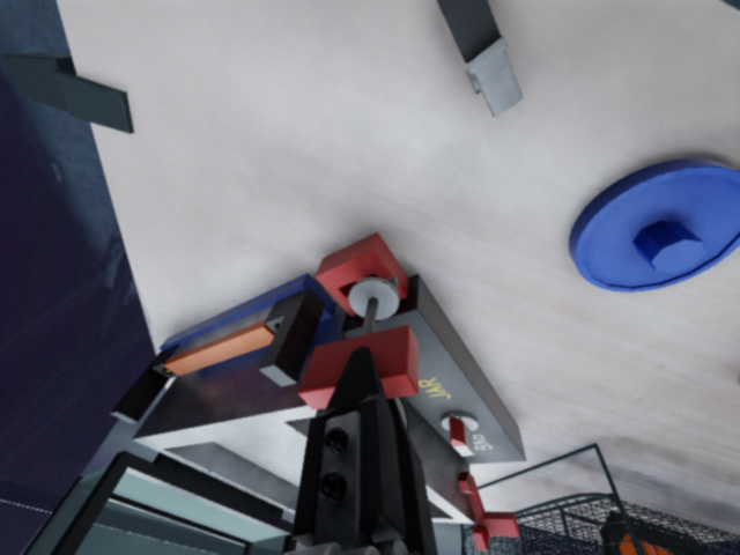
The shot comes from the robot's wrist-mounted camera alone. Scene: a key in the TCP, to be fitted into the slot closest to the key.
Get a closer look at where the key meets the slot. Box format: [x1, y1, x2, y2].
[300, 190, 480, 370]
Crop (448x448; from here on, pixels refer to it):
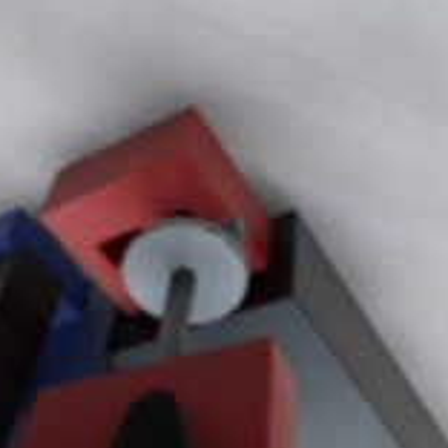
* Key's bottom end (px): [192, 234]
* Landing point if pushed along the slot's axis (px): [197, 210]
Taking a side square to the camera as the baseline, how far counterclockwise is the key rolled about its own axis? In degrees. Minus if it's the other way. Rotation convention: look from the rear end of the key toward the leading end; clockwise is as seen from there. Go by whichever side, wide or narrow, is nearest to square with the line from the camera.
33.0
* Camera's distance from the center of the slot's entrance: 17.5 cm
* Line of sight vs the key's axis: 36.3°
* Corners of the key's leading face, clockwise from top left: [140, 240], [238, 211], [246, 228], [149, 255]
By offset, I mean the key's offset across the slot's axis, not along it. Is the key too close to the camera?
Yes.
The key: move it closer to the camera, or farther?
Farther
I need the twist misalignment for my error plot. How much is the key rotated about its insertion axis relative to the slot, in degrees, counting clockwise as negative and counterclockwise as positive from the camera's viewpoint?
-7.5°
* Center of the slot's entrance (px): [149, 238]
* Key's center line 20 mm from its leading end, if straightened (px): [179, 300]
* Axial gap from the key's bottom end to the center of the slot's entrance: 8 mm
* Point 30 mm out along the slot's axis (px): [124, 334]
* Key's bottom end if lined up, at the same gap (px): [143, 262]
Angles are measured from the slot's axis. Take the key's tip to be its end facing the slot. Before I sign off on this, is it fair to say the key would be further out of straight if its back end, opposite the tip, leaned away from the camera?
No
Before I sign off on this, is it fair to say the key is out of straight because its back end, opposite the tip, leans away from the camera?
No
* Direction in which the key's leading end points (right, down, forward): [0.14, -0.56, 0.82]
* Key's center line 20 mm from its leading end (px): [180, 293]
